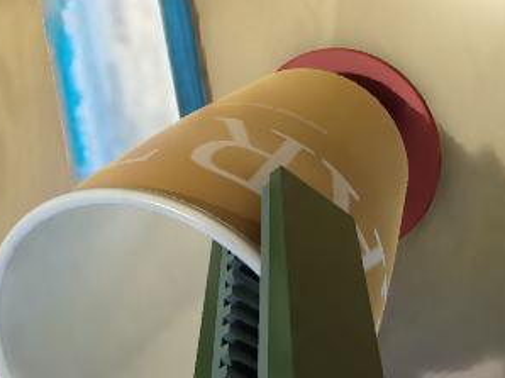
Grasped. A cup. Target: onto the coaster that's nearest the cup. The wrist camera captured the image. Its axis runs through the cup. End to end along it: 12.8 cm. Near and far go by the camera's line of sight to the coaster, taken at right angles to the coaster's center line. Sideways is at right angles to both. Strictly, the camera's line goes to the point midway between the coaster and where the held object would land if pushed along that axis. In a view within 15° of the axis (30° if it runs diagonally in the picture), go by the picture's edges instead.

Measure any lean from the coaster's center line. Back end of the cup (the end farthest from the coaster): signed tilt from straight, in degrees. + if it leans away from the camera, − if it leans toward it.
-2°

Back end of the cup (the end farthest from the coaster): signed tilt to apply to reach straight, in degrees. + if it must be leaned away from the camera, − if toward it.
2°

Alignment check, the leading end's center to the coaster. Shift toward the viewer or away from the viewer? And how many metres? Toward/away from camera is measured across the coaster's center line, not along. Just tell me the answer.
toward, 0.0002 m

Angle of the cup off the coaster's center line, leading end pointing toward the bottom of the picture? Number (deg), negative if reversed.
-12

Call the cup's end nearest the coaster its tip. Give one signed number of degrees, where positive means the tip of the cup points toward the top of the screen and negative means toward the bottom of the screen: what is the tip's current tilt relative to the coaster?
12
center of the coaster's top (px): (335, 151)
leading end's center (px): (313, 158)
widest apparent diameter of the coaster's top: 211 px
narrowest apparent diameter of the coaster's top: 187 px
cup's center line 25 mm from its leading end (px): (293, 184)
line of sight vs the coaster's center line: 26°
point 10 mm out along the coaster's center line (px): (325, 156)
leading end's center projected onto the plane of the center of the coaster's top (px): (333, 148)
